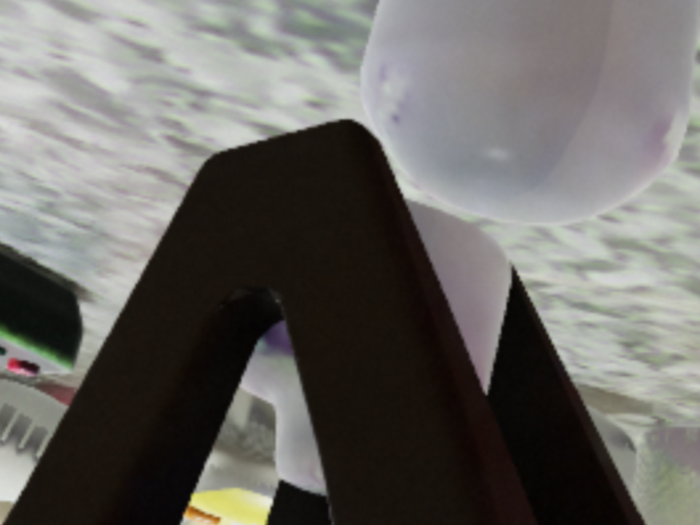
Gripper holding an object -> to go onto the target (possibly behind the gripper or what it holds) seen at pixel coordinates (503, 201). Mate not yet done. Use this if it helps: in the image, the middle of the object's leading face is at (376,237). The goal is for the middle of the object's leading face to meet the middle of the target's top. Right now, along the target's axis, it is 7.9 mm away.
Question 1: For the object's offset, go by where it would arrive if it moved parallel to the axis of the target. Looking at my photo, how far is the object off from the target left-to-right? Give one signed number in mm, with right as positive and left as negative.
-10 mm

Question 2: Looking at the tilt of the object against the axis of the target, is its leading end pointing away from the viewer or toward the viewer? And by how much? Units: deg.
5° away

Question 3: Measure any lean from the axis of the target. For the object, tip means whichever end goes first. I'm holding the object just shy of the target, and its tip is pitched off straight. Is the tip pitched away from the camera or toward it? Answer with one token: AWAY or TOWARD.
AWAY

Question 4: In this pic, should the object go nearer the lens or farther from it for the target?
Farther

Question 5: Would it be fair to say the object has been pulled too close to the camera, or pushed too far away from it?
pulled
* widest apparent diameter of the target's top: 192 px
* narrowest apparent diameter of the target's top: 56 px
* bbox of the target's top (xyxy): [410, 168, 598, 233]
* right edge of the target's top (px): (599,221)
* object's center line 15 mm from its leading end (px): (340,413)
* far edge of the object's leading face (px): (372,281)
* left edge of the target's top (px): (408,182)
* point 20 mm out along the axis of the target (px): (462,424)
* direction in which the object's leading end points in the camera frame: [0.20, -0.89, 0.41]
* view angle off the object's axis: 70°
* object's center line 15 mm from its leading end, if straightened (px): (339,416)
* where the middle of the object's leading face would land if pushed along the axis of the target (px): (395,147)
